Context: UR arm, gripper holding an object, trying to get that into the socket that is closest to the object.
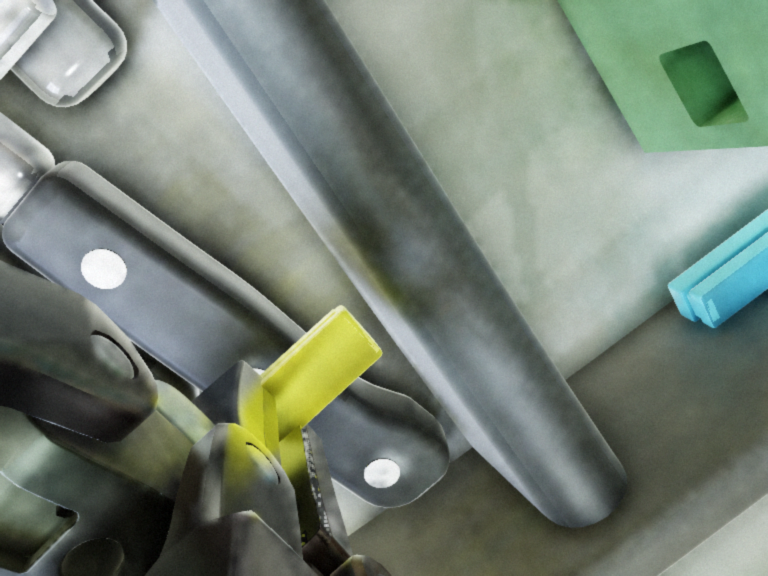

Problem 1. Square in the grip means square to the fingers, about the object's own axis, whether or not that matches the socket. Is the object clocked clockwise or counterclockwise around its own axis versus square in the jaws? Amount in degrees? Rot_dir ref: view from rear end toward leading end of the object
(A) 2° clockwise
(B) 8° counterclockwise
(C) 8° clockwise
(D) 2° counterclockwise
B

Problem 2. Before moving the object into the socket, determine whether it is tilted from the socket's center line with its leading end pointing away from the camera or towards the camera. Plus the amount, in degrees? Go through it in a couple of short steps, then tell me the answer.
Leading end at (361, 326)
10 mm back along its center line: (315, 368)
If it were straight, that would be at (310, 362)
The difference has a component of 0.1 px towards the camera
At about 0.8 px/mm, that's 0.1 / 0.8 = 0.1 mm
Its rear end leans asin(0.1 / 10) = 1° that way, so its leading end points away from the camera
Final answer: away, 1°

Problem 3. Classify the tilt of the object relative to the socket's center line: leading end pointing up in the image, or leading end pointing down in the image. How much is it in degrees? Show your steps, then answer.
Leading end at (361, 326)
10 mm back along its center line: (315, 368)
If it were straight, that would be at (310, 362)
The difference has a component of 7.6 px down in the image
At about 6.27 px/mm, that's 7.6 / 6.27 = 1.2 mm
Its rear end leans asin(1.2 / 10) = 7° that way, so its leading end points up in the image
Final answer: up, 7°

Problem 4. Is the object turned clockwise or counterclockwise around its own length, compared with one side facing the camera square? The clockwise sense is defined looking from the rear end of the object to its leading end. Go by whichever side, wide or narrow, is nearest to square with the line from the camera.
clockwise

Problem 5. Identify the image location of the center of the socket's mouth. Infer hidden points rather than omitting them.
(701, 86)

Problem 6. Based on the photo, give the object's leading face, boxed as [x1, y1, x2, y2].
[340, 301, 385, 353]

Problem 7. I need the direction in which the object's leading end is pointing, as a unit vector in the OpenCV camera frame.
[0.74, -0.67, 0.04]

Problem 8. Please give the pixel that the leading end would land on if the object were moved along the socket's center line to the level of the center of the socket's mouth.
(702, 86)
